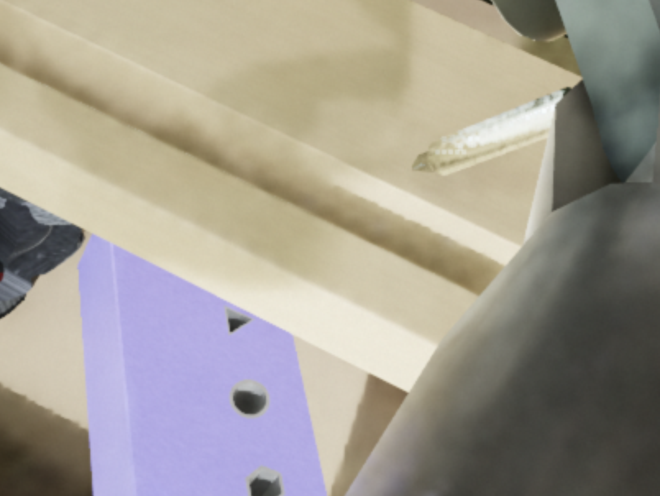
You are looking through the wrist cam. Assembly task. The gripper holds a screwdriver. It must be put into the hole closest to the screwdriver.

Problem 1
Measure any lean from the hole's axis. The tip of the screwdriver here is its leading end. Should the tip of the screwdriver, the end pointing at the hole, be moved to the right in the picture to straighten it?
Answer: Yes
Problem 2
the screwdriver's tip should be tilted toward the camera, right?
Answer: yes
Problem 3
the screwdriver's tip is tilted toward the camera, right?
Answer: no
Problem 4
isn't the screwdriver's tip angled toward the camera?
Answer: no
